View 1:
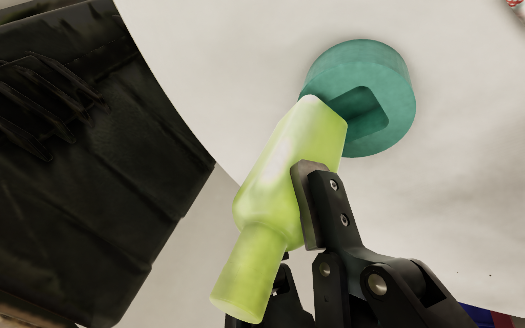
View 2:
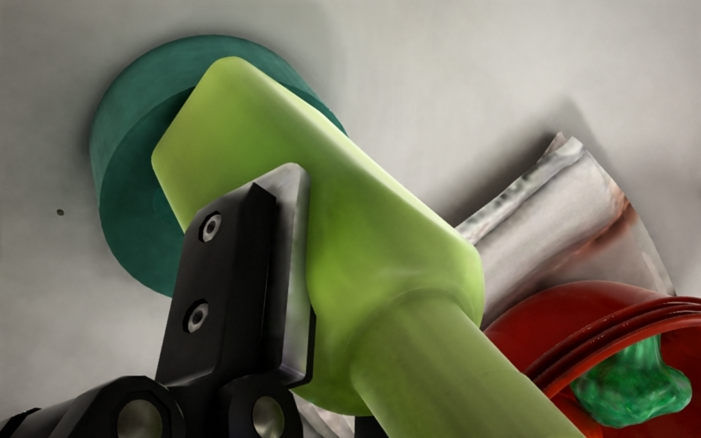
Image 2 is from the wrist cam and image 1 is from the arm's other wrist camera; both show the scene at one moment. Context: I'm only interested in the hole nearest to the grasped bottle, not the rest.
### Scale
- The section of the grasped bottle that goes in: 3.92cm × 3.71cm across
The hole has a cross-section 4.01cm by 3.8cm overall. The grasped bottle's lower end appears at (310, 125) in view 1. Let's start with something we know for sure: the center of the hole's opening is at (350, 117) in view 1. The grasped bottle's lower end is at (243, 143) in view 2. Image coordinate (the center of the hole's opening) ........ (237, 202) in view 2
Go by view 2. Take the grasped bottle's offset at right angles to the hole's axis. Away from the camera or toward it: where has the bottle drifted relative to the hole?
Toward it
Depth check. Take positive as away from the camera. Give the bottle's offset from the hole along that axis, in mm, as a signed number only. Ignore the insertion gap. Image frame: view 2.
-23.6
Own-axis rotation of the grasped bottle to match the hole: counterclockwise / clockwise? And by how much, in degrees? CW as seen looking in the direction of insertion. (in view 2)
clockwise, 16 degrees
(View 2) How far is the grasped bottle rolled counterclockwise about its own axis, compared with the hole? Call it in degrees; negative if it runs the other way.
+16
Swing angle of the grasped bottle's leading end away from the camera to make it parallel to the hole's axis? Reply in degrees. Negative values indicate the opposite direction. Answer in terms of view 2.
-2
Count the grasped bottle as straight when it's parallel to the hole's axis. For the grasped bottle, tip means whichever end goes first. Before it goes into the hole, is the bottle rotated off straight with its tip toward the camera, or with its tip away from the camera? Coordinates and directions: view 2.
It's rotated with its tip away from the camera.
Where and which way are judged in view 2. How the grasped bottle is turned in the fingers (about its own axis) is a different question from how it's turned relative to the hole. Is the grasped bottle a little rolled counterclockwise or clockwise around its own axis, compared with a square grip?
counterclockwise
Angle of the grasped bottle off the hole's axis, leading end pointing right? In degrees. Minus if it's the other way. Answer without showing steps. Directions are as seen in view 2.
-3
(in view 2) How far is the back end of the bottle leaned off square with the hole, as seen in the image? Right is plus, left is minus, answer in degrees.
3°
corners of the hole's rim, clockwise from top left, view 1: (310, 110), (366, 81), (392, 125), (338, 146)
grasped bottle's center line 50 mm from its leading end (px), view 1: (291, 176)
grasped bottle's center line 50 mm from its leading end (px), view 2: (314, 237)
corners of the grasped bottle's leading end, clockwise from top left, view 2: (222, 44), (337, 122), (261, 228), (139, 167)
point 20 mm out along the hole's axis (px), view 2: (255, 238)
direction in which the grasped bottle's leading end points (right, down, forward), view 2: [-0.41, -0.47, 0.78]
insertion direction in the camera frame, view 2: [-0.37, -0.52, 0.76]
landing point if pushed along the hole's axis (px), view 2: (232, 124)
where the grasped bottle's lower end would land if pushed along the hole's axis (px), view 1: (313, 115)
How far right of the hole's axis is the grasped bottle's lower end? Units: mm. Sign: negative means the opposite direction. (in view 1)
-25.2
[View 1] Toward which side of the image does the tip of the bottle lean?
Right
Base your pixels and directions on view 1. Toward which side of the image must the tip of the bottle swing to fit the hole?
Left
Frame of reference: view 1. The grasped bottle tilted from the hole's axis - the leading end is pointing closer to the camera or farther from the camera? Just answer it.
farther
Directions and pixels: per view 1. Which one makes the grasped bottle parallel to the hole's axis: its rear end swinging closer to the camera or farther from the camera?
farther
